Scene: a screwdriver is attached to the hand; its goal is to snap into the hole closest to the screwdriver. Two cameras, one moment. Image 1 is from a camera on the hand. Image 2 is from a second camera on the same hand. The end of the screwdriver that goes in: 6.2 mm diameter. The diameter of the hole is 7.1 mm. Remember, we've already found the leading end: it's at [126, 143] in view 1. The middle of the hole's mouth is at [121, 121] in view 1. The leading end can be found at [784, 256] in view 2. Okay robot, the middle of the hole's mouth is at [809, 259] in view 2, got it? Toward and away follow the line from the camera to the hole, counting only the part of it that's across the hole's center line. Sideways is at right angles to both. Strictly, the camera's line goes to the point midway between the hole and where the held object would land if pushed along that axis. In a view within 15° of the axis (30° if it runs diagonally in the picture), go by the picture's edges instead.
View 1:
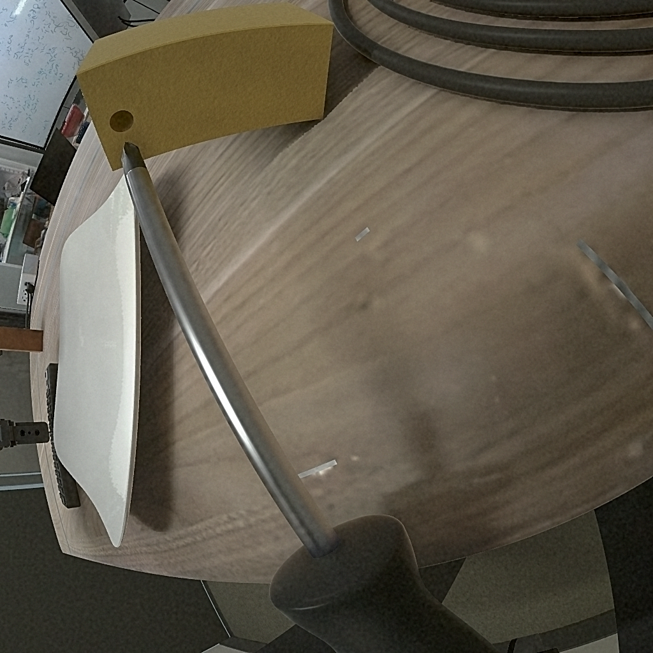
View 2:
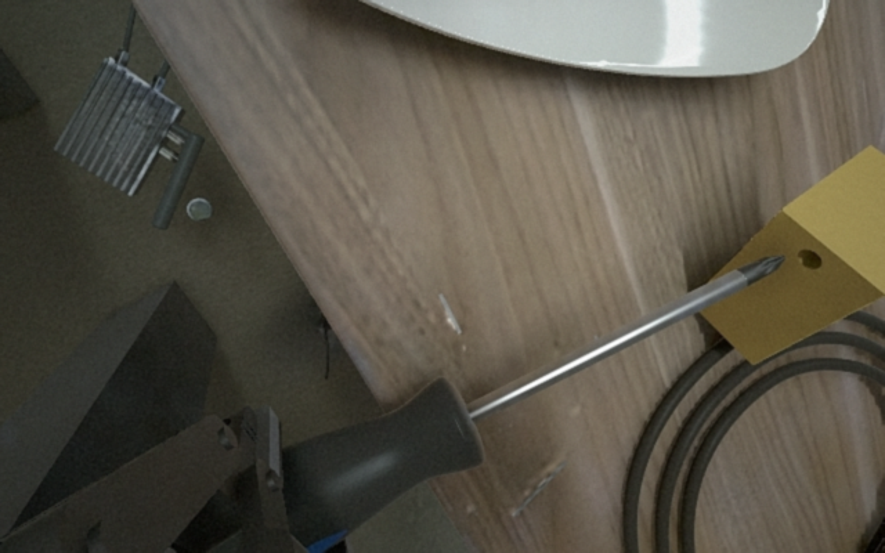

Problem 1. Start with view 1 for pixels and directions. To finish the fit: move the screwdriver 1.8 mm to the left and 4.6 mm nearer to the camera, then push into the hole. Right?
No. Tilt the screwdriver's tail end 12 deg to the left and 7 deg nearer to the camera, pivoting on its leading end. Then make that move, and push it straight in.
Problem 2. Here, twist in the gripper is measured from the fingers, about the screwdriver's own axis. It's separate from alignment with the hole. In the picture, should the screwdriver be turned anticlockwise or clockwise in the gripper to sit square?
clockwise
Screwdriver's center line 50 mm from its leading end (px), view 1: [181, 288]
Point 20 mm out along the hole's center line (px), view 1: [118, 156]
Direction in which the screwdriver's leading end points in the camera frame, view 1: [-0.51, -0.84, 0.17]
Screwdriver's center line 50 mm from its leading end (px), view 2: [637, 330]
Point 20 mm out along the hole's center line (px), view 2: [763, 294]
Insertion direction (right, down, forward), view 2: [0.83, -0.52, 0.21]
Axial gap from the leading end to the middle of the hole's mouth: 5.1 mm
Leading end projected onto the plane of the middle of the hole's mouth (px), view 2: [795, 248]
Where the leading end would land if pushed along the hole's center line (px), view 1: [126, 135]
